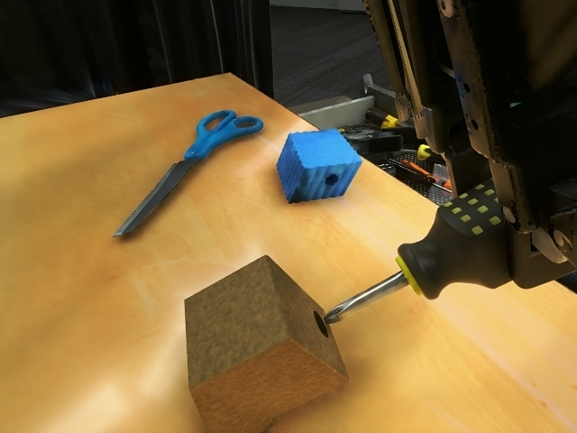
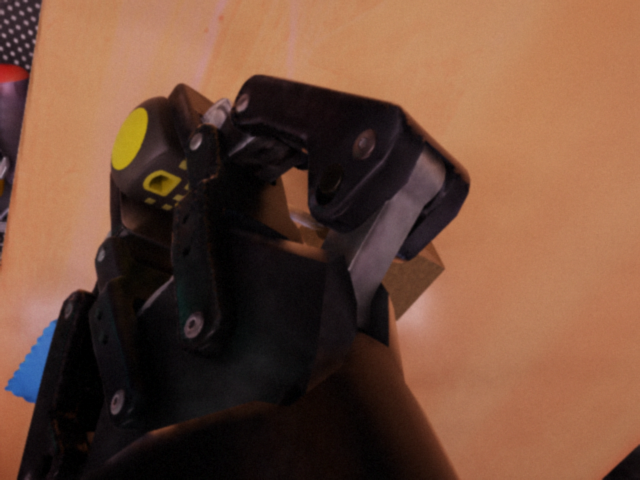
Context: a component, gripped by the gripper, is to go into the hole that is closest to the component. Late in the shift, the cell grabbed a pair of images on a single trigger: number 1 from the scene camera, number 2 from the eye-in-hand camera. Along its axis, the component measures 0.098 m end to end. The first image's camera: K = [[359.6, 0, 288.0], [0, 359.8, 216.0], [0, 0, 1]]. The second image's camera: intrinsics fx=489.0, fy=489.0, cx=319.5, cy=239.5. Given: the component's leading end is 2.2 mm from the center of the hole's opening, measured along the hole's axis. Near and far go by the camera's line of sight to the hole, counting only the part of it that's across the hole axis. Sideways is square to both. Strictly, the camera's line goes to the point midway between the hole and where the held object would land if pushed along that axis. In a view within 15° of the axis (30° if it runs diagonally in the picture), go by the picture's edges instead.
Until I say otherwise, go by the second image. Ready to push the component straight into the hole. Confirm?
Yes. It's lined up and straight, so push it straight in.
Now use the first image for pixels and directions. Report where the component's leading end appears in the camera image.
(324, 320)
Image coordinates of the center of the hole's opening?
(320, 324)
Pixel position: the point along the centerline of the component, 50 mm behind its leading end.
(436, 261)
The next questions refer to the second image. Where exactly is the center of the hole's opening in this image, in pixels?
(326, 227)
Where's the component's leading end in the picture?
(323, 226)
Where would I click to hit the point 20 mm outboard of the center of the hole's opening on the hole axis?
(296, 212)
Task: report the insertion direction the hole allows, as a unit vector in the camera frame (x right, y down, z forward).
[0.65, 0.29, 0.71]
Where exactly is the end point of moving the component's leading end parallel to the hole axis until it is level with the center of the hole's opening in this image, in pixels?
(326, 228)
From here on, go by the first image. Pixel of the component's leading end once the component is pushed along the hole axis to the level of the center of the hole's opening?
(320, 323)
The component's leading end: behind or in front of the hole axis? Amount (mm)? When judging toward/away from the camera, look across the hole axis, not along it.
in front, 0.4 mm
